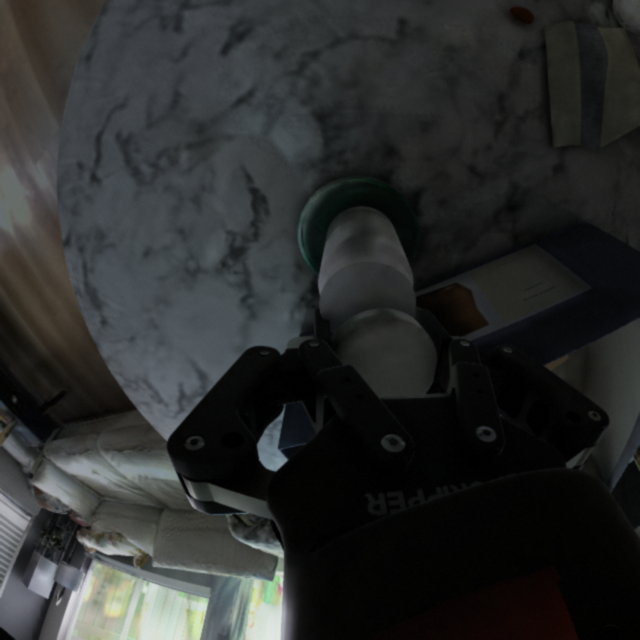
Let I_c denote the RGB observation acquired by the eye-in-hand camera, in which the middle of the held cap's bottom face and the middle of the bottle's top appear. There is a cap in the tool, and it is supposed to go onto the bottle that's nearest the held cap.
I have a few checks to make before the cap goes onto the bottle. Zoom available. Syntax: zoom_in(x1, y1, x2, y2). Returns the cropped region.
zoom_in(230, 200, 500, 470)
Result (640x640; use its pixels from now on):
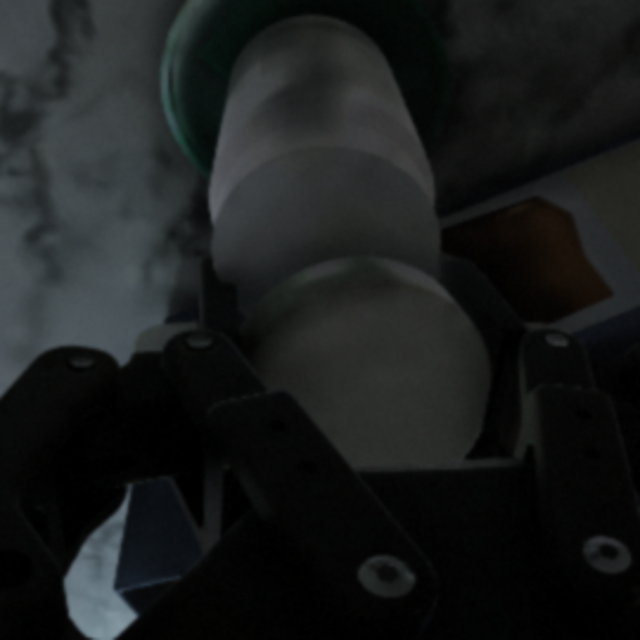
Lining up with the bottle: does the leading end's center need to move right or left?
Left
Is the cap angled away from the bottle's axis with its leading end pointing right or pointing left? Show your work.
Leading end at [352, 375]
10 mm back along its center line: [362, 400]
If it were straight, that would be at [355, 409]
The difference has a component of 7.7 px right
At about 5.34 px/mm, that's 7.7 / 5.34 = 1.4 mm
Its tail end leans asin(1.4 / 10) = 8° that way, so its leading end points left
Final answer: Left
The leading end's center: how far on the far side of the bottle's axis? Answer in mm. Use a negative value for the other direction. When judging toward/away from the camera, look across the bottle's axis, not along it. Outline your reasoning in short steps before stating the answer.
Leading end at [352, 375], bottle at [327, 252]
Gap along the axis ≈ 8.1 mm
Pushed straight on, it lands at [350, 349]
Its miss has a component of 98.4 px away from the camera
Scale that way ≈ 4.14 px/mm
Offset = 98.4 / 4.14 = 23.8 mm
Final answer: 23.8
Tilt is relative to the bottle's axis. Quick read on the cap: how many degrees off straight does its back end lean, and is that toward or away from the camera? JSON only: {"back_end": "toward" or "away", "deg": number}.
{"back_end": "toward", "deg": 12}
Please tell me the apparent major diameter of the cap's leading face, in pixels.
249 px
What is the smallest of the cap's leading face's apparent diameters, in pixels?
215 px
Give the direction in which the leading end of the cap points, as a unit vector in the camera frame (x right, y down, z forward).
[-0.03, -0.35, 0.93]
